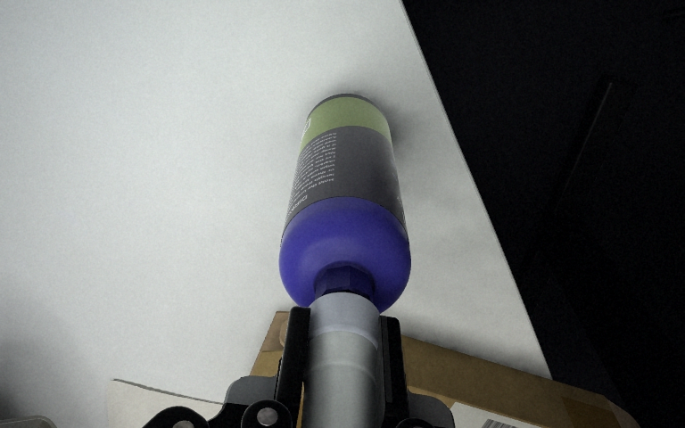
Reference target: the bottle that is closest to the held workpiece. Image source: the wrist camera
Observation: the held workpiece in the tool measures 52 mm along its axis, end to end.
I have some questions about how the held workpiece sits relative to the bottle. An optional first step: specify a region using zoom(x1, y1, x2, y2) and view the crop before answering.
zoom(240, 198, 470, 428)
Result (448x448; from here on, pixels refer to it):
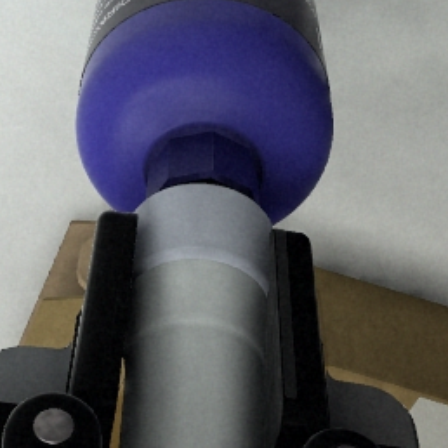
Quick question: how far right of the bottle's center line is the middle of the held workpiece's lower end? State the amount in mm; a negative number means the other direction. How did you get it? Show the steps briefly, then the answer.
Leading end at (200, 234), bottle at (203, 216)
Gap along the axis ≈ 1.2 mm
Pushed straight on, it lands at (200, 229)
Its miss has a component of 2.2 px left
Scale that way ≈ 5.84 px/mm
Offset = 2.2 / 5.84 = 0.4 mm
So: -0.4
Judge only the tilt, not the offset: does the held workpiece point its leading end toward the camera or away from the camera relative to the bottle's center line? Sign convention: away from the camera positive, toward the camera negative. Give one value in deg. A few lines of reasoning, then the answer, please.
Leading end at (200, 234)
30 mm back along its center line: (192, 388)
If it were straight, that would be at (198, 376)
The difference has a component of 12.8 px away from the camera
At about 4.61 px/mm, that's 12.8 / 4.61 = 2.8 mm
Its tail end leans asin(2.8 / 30) = 5° that way, so its leading end points toward the camera
So: -5
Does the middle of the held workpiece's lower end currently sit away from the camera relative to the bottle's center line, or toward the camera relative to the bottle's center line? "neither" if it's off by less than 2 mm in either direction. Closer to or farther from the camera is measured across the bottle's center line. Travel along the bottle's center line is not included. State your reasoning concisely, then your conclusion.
Leading end at (200, 234), bottle at (203, 216)
Gap along the axis ≈ 1.2 mm
Pushed straight on, it lands at (200, 229)
Its miss has a component of 13.0 px away from the camera
Scale that way ≈ 4.42 px/mm
Offset = 13.0 / 4.42 = 2.9 mm
So: Away
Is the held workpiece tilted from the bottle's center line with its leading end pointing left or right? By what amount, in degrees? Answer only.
2° right
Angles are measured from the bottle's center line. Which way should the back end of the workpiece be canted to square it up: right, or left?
It should be canted right.
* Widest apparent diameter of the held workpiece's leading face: 146 px
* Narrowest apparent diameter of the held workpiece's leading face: 100 px
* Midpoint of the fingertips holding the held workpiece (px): (196, 263)
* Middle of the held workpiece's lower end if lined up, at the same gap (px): (203, 221)
